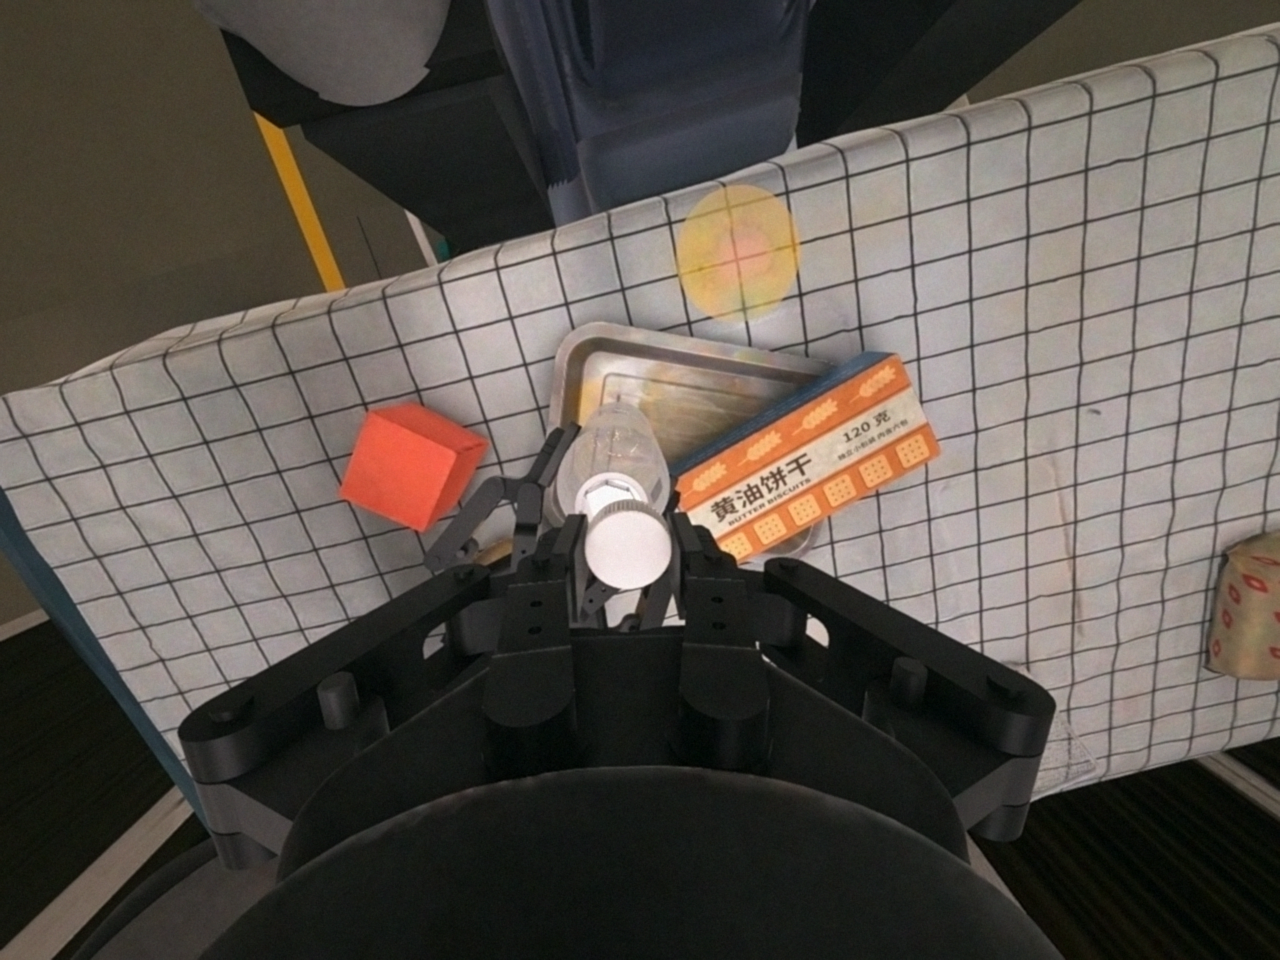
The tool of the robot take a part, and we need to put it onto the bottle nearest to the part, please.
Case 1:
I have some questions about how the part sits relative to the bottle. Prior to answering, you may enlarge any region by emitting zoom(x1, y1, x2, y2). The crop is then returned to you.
zoom(540, 440, 720, 620)
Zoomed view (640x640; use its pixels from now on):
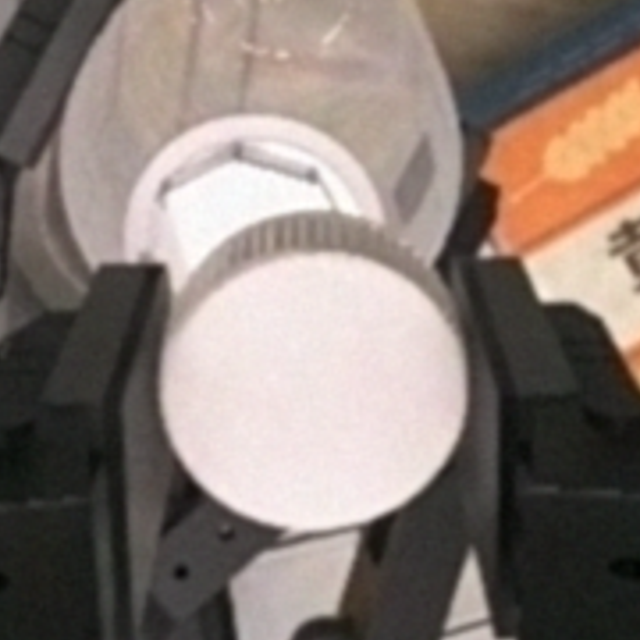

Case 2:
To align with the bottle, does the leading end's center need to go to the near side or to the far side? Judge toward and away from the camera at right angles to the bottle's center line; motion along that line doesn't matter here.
near side

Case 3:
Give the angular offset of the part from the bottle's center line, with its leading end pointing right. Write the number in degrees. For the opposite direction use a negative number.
0
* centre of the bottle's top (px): [244, 271]
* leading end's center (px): [313, 345]
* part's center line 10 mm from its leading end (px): [314, 385]
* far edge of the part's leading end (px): [308, 477]
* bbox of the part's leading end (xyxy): [168, 207, 457, 477]
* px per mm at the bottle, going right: 9.2
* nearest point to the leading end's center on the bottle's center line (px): [239, 317]
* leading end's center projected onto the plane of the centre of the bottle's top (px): [312, 297]
